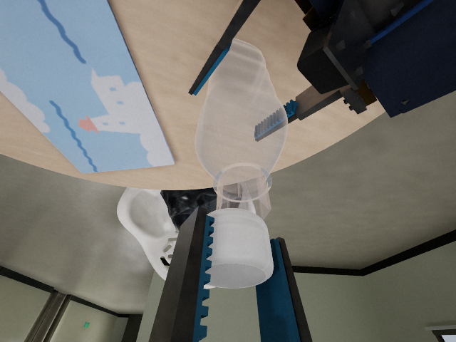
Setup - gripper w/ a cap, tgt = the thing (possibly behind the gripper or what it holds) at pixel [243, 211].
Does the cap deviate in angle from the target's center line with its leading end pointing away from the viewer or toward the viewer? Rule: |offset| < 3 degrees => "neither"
away

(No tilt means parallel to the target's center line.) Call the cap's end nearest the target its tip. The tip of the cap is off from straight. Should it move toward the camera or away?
toward

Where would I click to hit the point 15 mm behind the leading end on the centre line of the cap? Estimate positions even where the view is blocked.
(231, 259)

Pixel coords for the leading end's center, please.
(231, 226)

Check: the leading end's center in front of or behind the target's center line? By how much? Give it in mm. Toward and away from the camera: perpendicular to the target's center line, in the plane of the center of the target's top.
0.5 mm behind

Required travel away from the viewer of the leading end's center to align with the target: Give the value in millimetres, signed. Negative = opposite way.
-0.5

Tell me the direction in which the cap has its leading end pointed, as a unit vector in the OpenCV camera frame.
[0.01, -0.67, 0.74]

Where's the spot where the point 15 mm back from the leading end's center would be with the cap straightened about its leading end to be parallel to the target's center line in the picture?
(231, 260)

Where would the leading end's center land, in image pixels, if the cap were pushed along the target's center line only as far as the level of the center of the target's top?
(231, 212)

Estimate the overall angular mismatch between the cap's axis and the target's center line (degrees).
4
